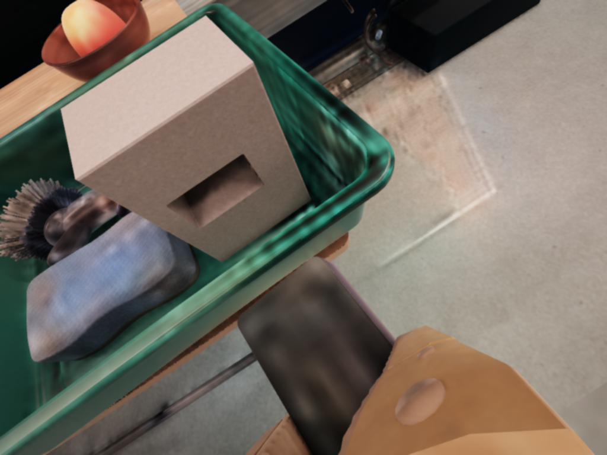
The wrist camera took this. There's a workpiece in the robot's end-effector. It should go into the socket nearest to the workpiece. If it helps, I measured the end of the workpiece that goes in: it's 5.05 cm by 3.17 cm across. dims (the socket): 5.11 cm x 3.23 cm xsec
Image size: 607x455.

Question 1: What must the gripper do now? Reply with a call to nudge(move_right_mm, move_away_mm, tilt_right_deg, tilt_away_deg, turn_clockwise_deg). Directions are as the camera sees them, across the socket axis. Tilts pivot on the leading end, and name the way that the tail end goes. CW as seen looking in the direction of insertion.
nudge(-5.3, -6.1, -3, -7, 9)

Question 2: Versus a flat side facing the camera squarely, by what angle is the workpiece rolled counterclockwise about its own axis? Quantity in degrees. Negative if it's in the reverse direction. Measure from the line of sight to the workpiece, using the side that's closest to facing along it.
16.5
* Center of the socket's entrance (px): [219, 194]
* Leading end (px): [286, 286]
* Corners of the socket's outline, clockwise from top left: [165, 205], [243, 153], [264, 184], [200, 229]
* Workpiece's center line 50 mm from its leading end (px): [348, 378]
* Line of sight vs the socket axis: 47.4 degrees
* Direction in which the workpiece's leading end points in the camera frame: [-0.58, -0.74, 0.34]
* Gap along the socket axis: 69 mm
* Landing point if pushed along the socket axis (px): [231, 196]
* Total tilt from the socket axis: 7.9 degrees
